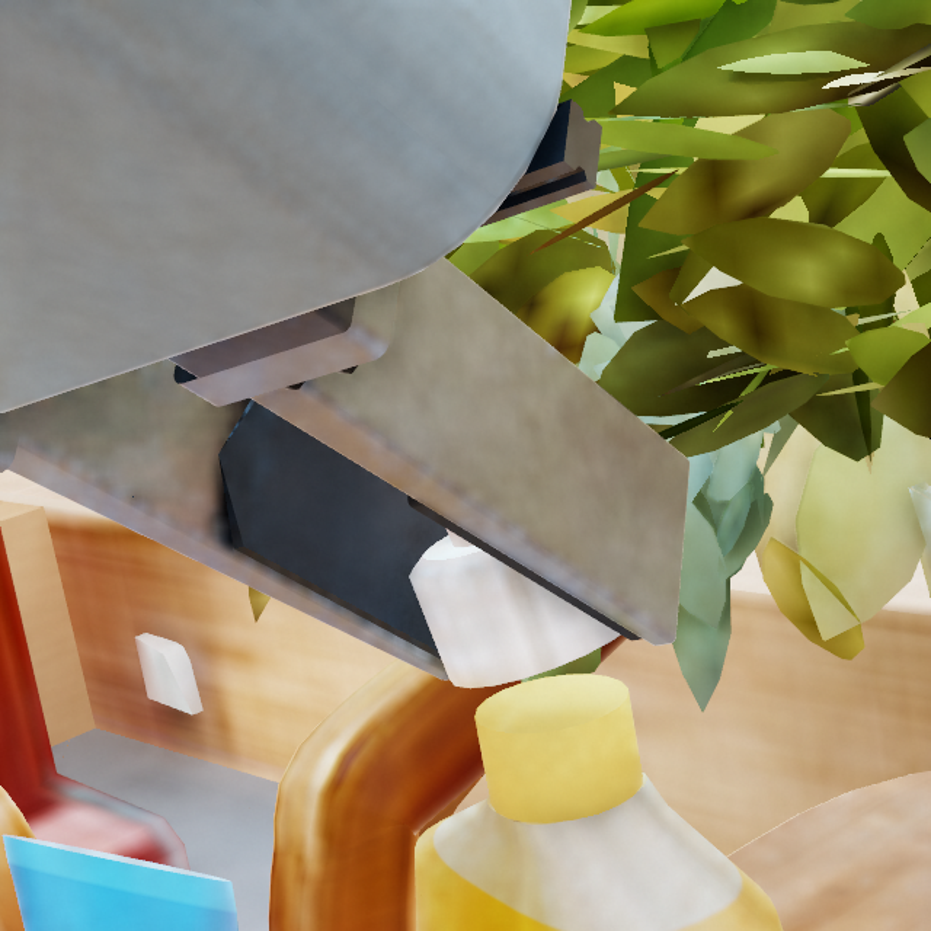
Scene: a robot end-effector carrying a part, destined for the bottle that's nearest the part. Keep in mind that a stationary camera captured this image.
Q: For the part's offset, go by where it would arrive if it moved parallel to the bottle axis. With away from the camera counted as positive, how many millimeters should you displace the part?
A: 16.5 mm

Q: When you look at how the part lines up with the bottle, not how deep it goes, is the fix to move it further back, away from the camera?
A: Yes
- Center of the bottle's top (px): (551, 702)
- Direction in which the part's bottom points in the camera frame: [0.36, 0.92, 0.15]
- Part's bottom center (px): (546, 643)
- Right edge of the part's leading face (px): (643, 607)
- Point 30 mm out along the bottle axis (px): (519, 525)
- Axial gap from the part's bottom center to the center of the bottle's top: 0.0156 m

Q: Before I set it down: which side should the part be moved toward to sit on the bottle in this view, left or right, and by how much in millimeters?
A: Left, 0.8 millimeters

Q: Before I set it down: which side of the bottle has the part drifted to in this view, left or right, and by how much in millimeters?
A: Right, 0.8 millimeters
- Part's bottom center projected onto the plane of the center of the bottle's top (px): (563, 738)

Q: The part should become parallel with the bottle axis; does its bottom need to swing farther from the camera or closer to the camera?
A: Farther

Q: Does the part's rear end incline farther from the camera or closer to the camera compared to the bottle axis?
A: Farther
